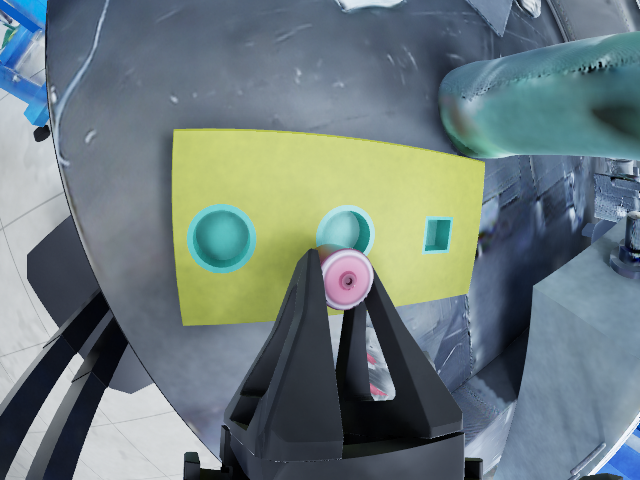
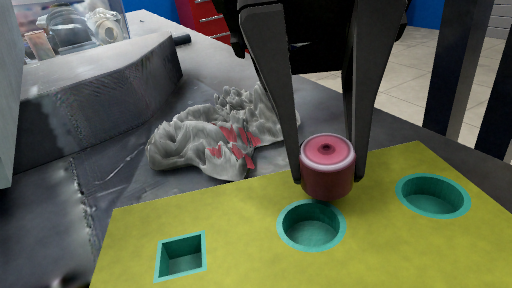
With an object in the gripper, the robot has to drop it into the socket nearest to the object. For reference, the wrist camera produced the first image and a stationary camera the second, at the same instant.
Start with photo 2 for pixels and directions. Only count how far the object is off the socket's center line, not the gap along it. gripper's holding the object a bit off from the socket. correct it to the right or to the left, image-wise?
to the left
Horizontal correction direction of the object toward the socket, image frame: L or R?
L
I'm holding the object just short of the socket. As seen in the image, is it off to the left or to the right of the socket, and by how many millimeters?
To the right, 8 mm
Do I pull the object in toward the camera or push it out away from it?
Pull it in toward the camera, 17 mm.
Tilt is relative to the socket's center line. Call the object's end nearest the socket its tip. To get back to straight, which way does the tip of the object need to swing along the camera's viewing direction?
Toward the camera
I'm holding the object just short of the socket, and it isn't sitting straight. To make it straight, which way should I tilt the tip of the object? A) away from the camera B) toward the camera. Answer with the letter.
B
